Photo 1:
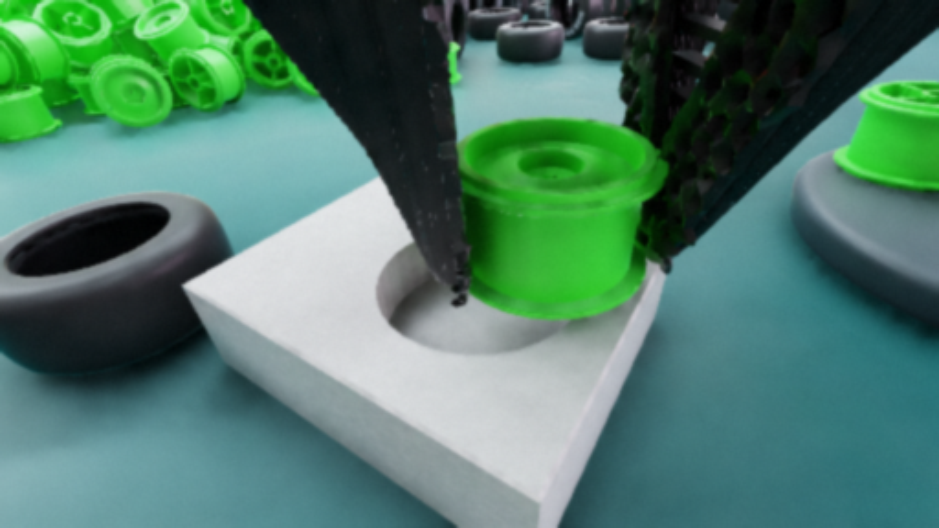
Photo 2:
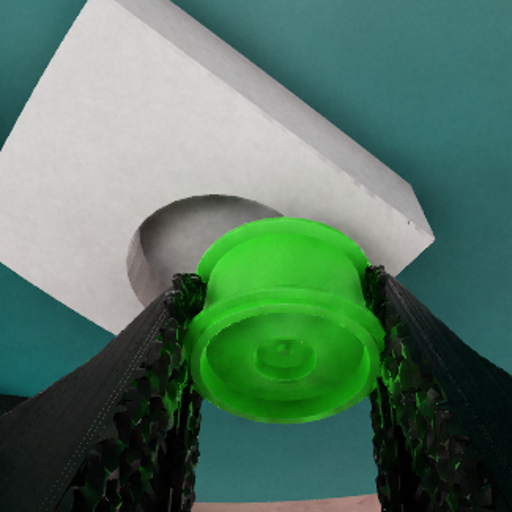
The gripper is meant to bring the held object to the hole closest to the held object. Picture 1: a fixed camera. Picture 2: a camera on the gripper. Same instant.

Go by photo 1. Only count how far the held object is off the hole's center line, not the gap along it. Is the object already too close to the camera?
No

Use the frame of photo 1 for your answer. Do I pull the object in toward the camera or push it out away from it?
Pull it in toward the camera, 2.0 mm.

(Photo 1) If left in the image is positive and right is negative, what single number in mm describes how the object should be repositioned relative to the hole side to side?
+12.2 mm
